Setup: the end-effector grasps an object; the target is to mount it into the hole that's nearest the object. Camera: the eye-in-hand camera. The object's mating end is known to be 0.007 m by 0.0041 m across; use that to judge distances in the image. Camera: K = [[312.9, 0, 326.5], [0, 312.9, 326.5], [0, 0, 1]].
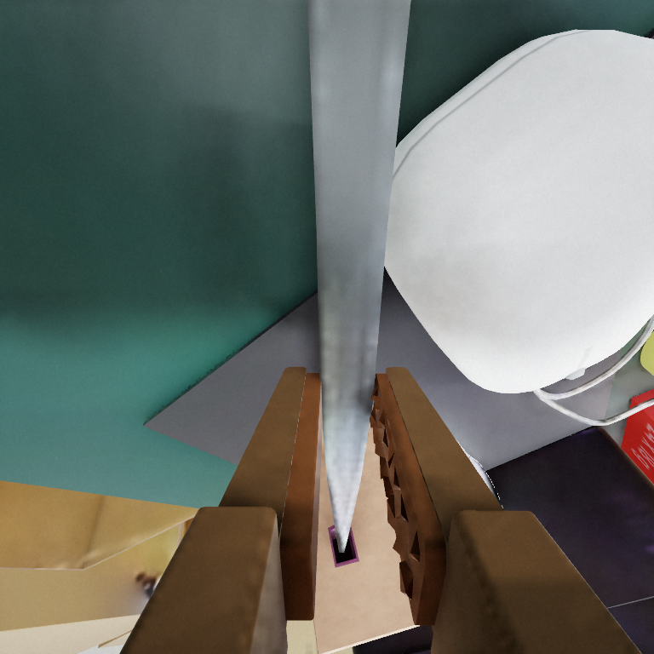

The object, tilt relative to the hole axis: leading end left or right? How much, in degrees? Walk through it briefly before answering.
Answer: Leading end at (341, 539)
50 mm back along its center line: (344, 442)
If it were straight, that would be at (340, 483)
The difference has a component of 5.5 px right
At about 4.56 px/mm, that's 5.5 / 4.56 = 1.2 mm
Its rear end leans asin(1.2 / 50) = 1° that way, so its leading end points left
Answer: Left, 1°

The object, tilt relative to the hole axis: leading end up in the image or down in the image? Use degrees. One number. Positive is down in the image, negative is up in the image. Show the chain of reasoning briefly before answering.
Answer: Leading end at (341, 539)
50 mm back along its center line: (344, 442)
If it were straight, that would be at (340, 483)
The difference has a component of 42.6 px up in the image
At about 4.59 px/mm, that's 42.6 / 4.59 = 9.3 mm
Its rear end leans asin(9.3 / 50) = 11° that way, so its leading end points down in the image
Answer: 11

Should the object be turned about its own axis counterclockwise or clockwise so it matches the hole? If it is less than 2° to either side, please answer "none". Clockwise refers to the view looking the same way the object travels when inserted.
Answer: Counterclockwise

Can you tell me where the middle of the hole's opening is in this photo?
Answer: (342, 543)

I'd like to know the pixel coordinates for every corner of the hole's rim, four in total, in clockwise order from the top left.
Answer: (329, 529), (348, 524), (356, 558), (336, 563)

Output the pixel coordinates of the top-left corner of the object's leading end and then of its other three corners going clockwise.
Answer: (338, 527), (343, 528), (344, 552), (338, 552)

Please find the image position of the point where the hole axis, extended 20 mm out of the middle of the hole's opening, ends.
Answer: (342, 526)

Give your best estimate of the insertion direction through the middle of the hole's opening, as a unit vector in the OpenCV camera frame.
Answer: [0.04, 0.71, 0.70]

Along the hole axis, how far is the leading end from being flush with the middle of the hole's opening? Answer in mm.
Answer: Can't tell exactly from nearly end-on: about 0 to 6 mm. A side view would settle it.

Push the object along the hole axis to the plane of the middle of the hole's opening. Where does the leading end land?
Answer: (341, 541)
